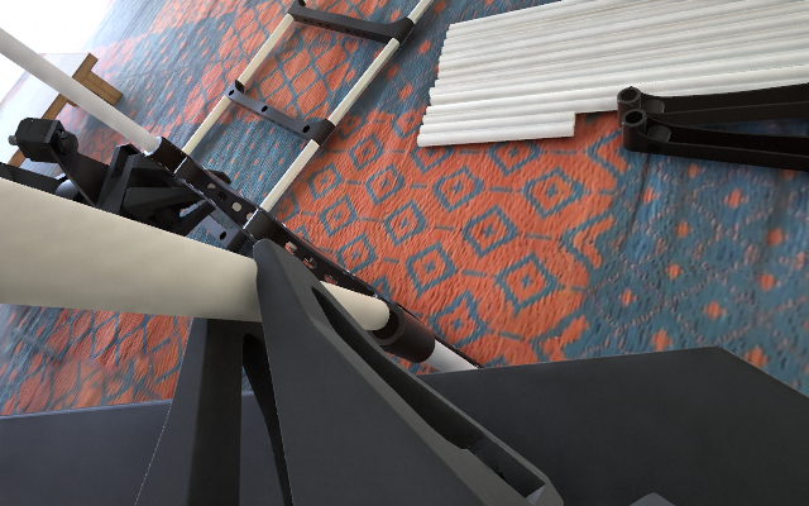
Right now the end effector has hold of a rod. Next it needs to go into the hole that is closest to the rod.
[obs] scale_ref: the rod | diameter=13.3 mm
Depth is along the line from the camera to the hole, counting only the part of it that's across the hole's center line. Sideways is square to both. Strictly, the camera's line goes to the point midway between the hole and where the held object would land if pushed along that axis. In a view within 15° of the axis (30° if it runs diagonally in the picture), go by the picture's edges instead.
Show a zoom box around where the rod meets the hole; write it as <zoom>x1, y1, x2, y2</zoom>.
<zoom>300, 240, 430, 370</zoom>
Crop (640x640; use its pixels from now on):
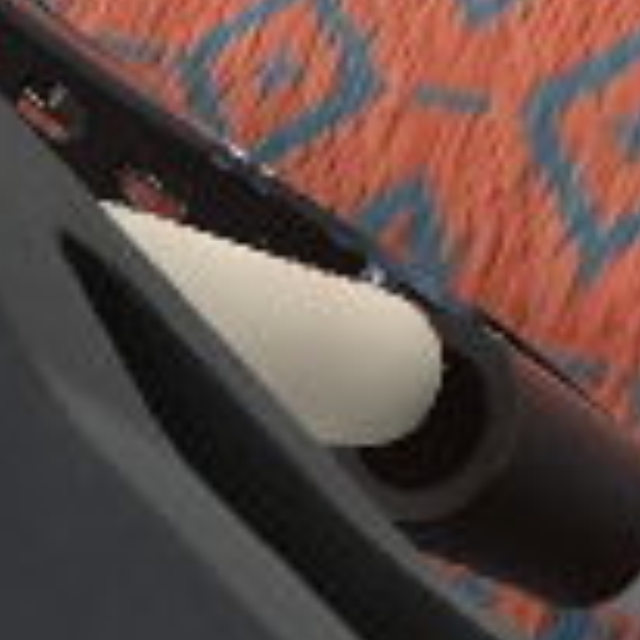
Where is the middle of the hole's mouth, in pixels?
[421, 417]
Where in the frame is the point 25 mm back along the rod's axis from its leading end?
[276, 349]
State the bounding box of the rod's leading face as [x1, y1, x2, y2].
[297, 291, 441, 444]
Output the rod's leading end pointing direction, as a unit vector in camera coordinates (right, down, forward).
[0.22, 0.19, 0.96]
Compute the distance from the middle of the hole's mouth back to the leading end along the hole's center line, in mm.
4.8 mm
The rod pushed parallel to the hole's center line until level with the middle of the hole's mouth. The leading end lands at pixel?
[394, 383]
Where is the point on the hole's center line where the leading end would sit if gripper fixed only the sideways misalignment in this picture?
[395, 401]
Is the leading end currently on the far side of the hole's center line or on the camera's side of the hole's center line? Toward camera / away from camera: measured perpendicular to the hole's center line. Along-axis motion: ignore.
far side
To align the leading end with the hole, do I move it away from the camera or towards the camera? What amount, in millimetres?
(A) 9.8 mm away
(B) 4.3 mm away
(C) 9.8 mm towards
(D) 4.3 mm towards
D
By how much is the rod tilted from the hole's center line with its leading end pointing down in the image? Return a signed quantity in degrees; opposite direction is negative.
-6
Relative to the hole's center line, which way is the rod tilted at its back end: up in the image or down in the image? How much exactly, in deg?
down, 6 deg
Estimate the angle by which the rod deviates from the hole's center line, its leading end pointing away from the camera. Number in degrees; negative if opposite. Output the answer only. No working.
+19
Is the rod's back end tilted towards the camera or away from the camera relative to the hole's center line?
towards
